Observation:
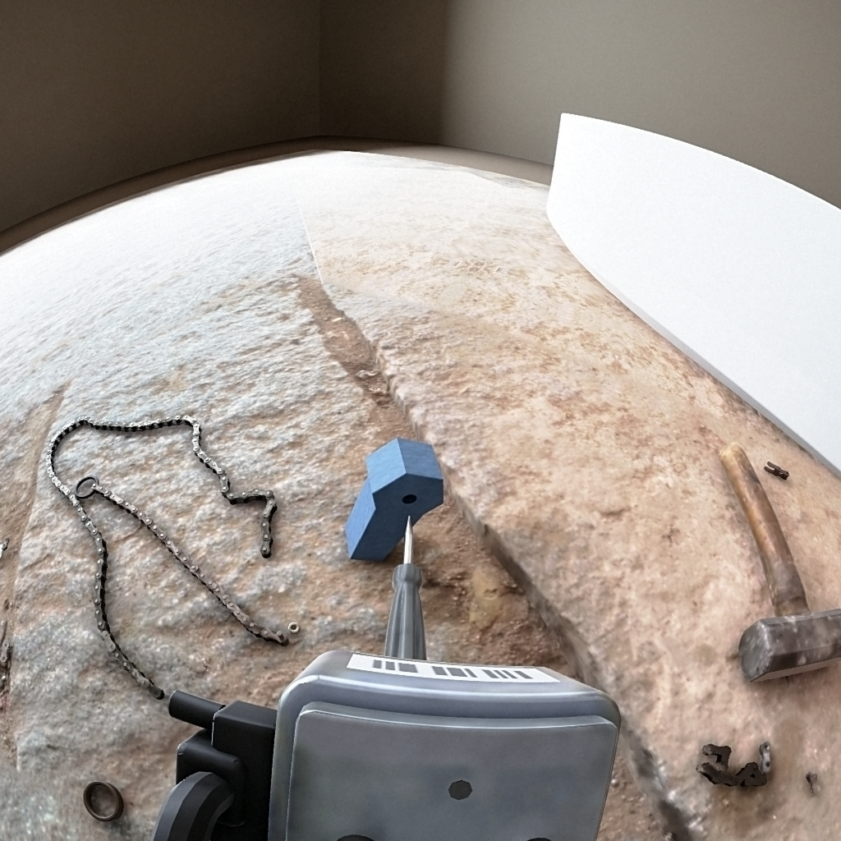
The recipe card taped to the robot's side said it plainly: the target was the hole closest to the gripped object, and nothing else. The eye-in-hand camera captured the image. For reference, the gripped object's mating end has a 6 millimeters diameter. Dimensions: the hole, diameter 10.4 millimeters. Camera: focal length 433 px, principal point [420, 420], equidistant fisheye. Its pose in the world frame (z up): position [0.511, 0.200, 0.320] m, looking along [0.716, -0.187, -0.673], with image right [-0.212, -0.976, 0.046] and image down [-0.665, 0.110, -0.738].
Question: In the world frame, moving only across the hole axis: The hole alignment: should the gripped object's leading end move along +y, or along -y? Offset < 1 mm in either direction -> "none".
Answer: -y
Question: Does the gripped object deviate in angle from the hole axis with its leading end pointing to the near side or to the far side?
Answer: Far side
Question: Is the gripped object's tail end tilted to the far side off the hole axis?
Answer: No
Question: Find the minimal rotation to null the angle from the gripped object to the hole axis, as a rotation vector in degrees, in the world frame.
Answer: [0, -17, 13]
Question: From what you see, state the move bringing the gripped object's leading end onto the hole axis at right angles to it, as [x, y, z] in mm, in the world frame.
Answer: [0.0, -2.7, 1.6]
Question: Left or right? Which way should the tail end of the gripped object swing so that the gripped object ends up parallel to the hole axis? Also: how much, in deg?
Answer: 9° right
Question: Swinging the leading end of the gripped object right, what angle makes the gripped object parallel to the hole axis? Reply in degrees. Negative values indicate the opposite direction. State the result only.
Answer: -9
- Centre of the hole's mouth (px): [409, 499]
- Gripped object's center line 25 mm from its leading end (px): [408, 541]
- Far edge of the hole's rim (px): [410, 503]
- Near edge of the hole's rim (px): [408, 494]
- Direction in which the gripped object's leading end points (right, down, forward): [0.00, -0.42, 0.91]
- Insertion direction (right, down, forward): [-0.22, -0.66, 0.71]
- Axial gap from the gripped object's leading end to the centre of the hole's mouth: 13.6 mm
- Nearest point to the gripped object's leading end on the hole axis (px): [413, 515]
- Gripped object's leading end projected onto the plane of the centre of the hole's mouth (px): [405, 501]
